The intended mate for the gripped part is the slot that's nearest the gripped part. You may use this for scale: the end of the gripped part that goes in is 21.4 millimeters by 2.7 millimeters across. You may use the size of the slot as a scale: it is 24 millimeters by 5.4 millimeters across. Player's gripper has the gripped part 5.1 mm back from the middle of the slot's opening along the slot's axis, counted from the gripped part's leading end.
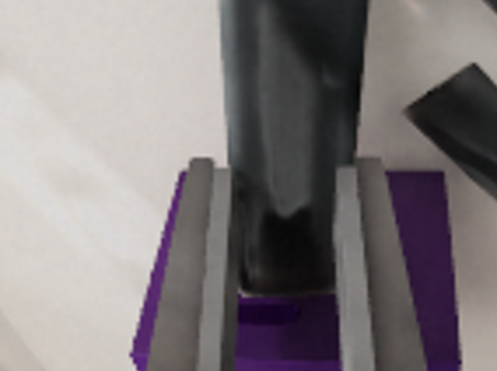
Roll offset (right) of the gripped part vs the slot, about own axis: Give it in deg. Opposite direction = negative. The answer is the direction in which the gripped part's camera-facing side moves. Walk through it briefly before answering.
Across its leading end, its midline runs from (239, 292) to (343, 289)
Matched to the slot, that would run from (239, 287) to (343, 294)
So it's rolled about 7° right
So: 7

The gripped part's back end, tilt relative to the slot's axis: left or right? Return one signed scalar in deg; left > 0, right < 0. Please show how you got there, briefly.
Leading end at (291, 291)
50 mm back along its center line: (293, 93)
If it were straight, that would be at (265, 91)
The difference has a component of 26.5 px right
At about 6.51 px/mm, that's 26.5 / 6.51 = 4.1 mm
Its back end leans asin(4.1 / 50) = 5° that way, so its leading end points left
So: -5

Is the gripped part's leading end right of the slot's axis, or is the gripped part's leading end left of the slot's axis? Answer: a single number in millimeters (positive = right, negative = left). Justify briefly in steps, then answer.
Leading end at (291, 291), slot at (242, 313)
Gap along the axis ≈ 5.1 mm
Pushed straight in, it lands at (293, 305)
Its miss has a component of 51.2 px right
Scale that way ≈ 4.8 px/mm
Offset = 51.2 / 4.8 = 10.7 mm
So: 10.7

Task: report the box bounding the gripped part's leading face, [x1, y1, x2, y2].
[239, 284, 343, 297]

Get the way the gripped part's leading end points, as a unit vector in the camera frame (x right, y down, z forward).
[-0.06, 0.73, 0.68]
